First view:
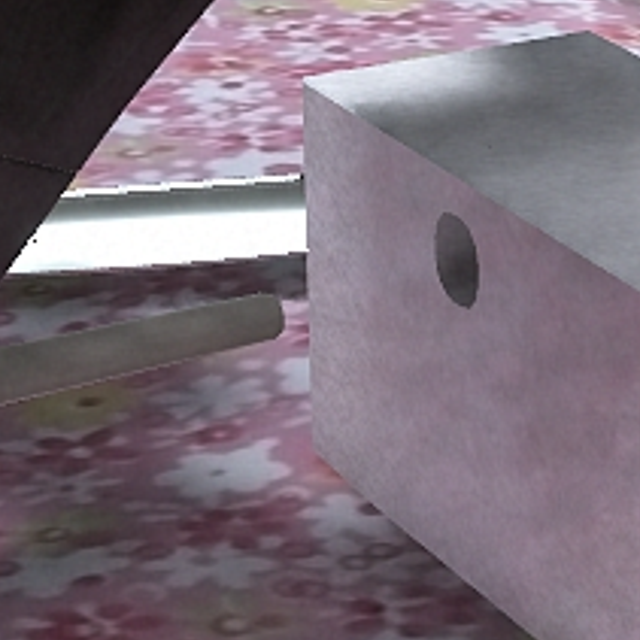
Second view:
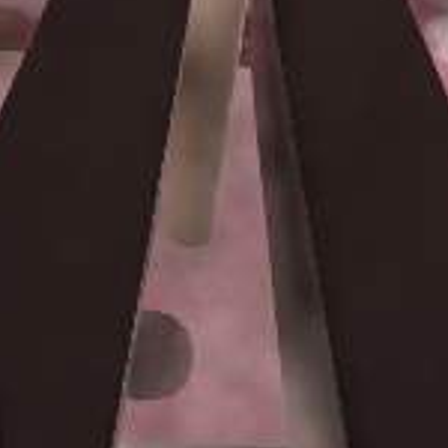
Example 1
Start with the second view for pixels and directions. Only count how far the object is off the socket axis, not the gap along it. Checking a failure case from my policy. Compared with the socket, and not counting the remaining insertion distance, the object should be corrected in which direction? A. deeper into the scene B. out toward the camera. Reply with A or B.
B

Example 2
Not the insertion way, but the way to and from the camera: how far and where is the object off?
3 mm too far from the camera

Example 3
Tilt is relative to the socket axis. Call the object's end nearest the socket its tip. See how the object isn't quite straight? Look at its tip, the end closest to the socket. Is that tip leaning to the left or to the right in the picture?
Right

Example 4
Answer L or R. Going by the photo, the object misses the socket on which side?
R
